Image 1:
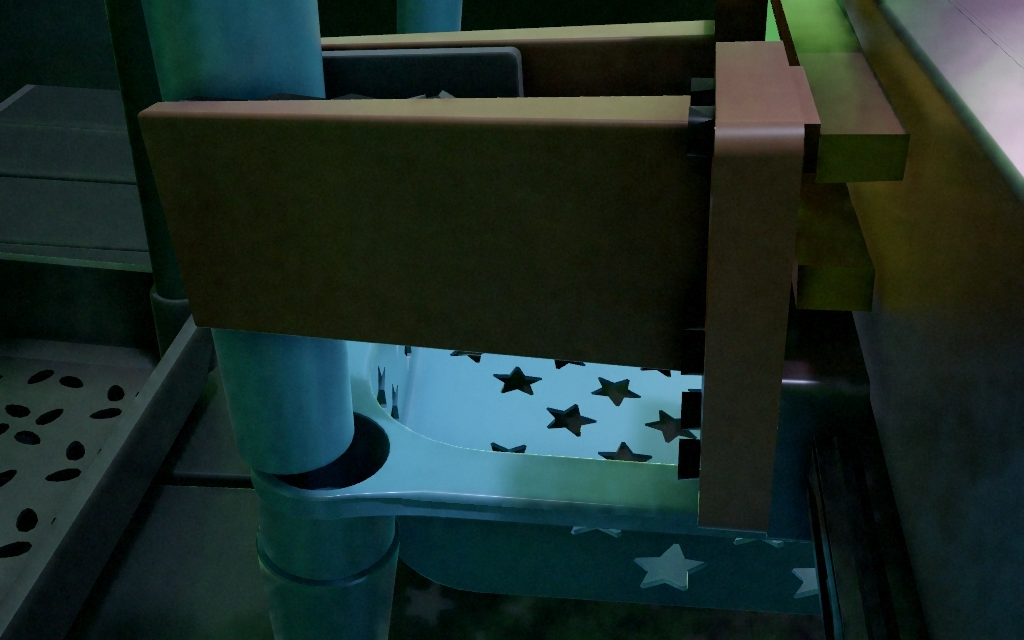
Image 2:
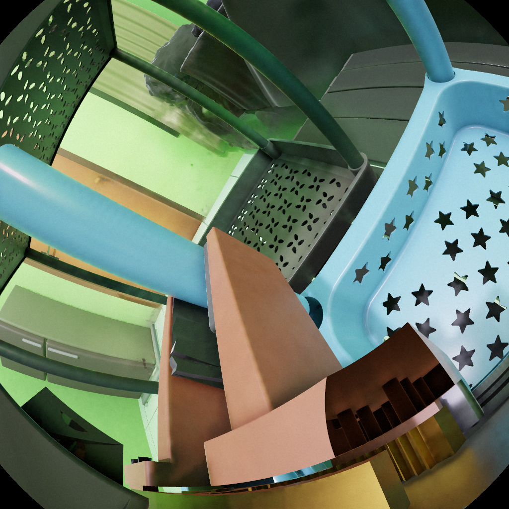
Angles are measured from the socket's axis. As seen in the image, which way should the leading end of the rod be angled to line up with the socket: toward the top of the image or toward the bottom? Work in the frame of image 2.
top

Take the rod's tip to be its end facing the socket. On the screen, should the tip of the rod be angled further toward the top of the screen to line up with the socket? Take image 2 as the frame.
Yes

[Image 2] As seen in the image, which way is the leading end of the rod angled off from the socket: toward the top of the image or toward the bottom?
bottom

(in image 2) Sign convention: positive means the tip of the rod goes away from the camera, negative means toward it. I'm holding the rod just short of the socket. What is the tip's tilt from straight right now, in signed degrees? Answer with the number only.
-3

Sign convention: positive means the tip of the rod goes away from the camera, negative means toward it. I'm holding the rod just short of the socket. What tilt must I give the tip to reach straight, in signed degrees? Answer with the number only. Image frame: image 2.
3

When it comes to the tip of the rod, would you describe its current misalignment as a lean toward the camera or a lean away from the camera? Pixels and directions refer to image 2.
Toward

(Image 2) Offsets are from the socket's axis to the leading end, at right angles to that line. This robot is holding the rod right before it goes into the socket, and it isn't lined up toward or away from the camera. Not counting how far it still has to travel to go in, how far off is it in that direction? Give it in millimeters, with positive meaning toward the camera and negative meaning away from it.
-4 mm
